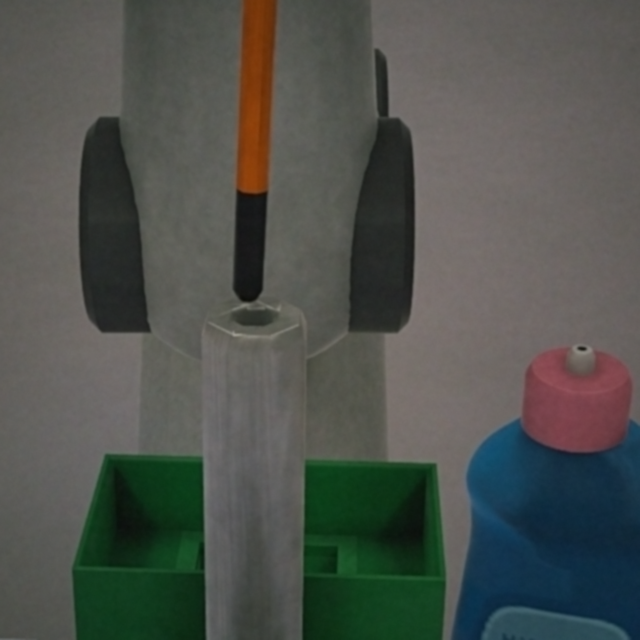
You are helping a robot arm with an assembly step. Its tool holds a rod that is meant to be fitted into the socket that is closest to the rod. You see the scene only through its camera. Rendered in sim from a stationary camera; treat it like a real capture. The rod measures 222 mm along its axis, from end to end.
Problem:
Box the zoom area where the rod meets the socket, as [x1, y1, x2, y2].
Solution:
[200, 210, 360, 370]
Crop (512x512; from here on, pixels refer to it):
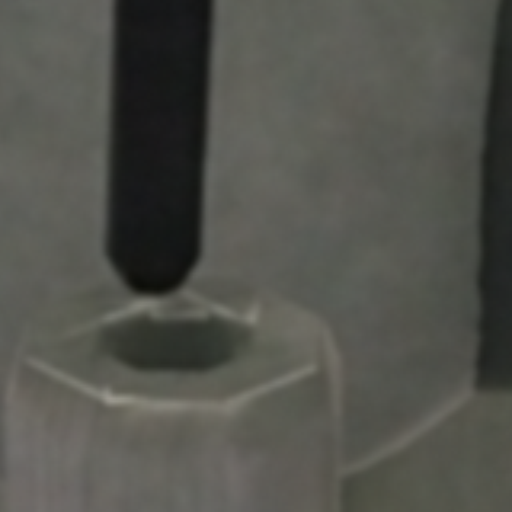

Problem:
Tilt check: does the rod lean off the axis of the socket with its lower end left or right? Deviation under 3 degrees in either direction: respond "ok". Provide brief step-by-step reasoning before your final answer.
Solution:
Lower end at [152, 286]
10 mm back along its center line: [158, 159]
If it were straight, that would be at [152, 160]
The difference has a component of 5.6 px right
At about 13.96 px/mm, that's 5.6 / 13.96 = 0.4 mm
Its tail end leans asin(0.4 / 10) = 2° that way, so its lower end points left
=> ok

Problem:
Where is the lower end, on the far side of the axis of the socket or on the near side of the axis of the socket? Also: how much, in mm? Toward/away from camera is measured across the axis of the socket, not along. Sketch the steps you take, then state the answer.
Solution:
Lower end at [152, 286], socket at [174, 336]
Gap along the axis ≈ 3.0 mm
Pushed straight in, it lands at [152, 324]
Its miss has a component of 12.5 px to the far side
Scale that way ≈ 5.98 px/mm
Offset = 12.5 / 5.98 = 2.1 mm
=> far side, 2.1 mm

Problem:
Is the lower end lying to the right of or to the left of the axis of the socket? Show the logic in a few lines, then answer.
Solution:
Lower end at [152, 286], socket at [174, 336]
Gap along the axis ≈ 3.0 mm
Pushed straight in, it lands at [152, 324]
Its miss has a component of 21.9 px left
Scale that way ≈ 13.77 px/mm
Offset = 21.9 / 13.77 = 1.6 mm
=> left

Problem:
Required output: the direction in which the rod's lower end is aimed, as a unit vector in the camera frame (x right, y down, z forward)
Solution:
[-0.06, 0.90, 0.43]
